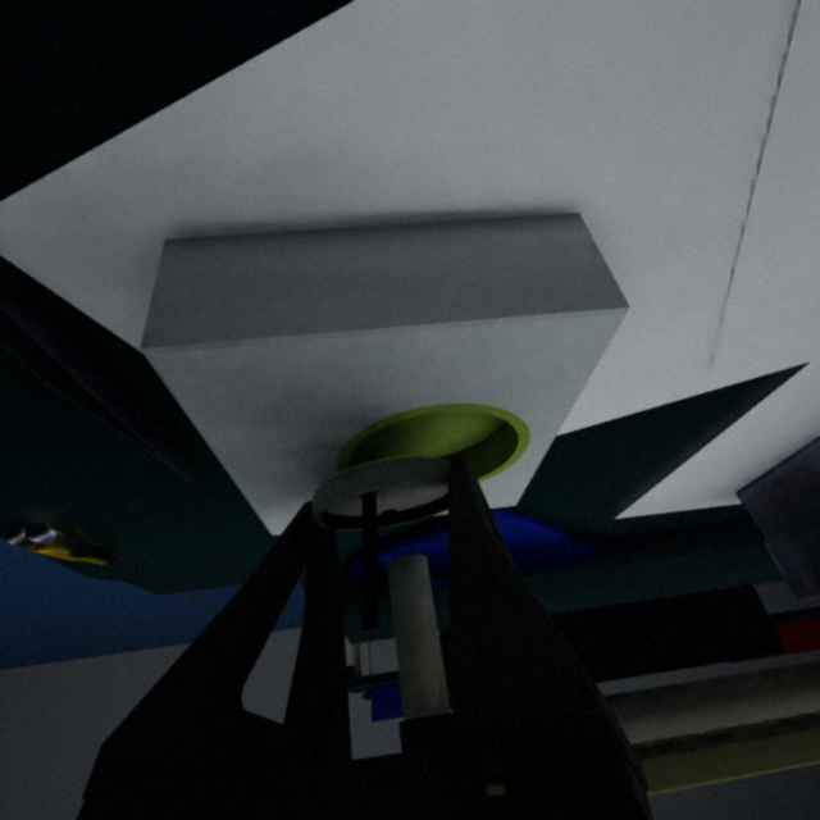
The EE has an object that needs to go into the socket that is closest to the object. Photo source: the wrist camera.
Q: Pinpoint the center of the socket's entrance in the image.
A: (434, 457)
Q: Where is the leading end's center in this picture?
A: (387, 481)
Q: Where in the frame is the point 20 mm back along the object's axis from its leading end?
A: (398, 545)
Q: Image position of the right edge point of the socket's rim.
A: (517, 444)
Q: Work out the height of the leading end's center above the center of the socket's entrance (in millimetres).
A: 4.6
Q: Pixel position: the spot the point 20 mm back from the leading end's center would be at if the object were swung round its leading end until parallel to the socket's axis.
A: (395, 544)
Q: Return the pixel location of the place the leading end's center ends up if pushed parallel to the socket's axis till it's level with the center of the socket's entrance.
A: (386, 468)
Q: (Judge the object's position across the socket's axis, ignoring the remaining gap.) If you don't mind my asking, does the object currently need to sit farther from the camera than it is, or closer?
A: closer
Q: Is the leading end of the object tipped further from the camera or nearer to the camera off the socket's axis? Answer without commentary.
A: nearer
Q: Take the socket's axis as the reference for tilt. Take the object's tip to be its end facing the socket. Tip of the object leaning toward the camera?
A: Yes
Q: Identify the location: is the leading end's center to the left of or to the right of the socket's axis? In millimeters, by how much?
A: 15.6 mm left
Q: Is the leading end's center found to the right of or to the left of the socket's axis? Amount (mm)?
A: 15.6 mm left
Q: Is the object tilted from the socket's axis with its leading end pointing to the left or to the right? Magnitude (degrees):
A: 2° left
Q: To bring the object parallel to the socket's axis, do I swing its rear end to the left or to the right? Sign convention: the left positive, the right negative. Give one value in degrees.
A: 2
